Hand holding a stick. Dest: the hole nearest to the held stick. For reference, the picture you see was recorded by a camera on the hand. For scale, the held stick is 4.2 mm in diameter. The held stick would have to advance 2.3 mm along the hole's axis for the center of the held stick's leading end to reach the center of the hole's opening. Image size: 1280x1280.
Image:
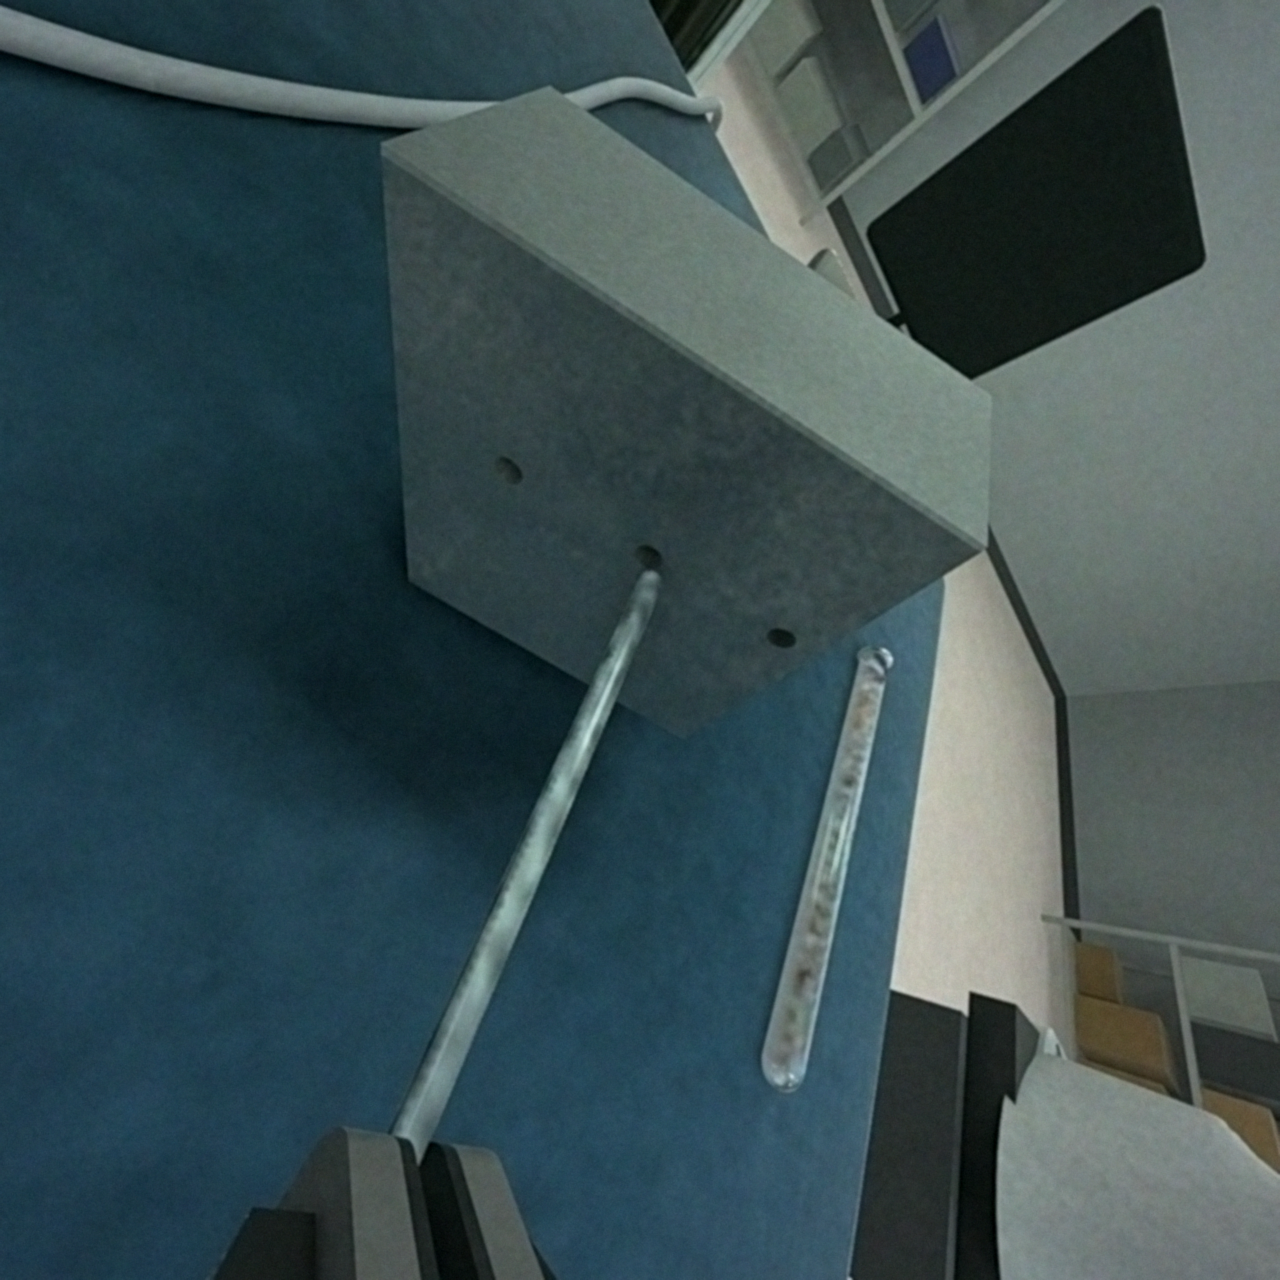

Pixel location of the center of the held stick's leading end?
[653, 576]
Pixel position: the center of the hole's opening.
[648, 557]
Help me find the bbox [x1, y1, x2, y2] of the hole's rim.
[634, 545, 663, 568]
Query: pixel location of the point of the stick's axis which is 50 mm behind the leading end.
[530, 857]
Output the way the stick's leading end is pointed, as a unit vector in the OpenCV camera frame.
[0.33, -0.79, 0.52]
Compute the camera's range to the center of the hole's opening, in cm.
9.3 cm
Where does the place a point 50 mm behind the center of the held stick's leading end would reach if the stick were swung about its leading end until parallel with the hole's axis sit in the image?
[506, 845]
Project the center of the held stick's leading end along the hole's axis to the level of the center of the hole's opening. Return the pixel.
[658, 568]
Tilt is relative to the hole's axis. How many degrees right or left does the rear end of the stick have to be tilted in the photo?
3.9° left.
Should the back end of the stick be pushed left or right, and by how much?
Left, 3.9°
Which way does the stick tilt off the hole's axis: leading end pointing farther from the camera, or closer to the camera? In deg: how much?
closer, 0.7°
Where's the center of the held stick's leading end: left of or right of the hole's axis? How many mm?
right, 2.4 mm
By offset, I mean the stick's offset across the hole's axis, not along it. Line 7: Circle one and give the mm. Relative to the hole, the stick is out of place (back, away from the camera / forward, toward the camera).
Back, away from the camera, 1.4 mm
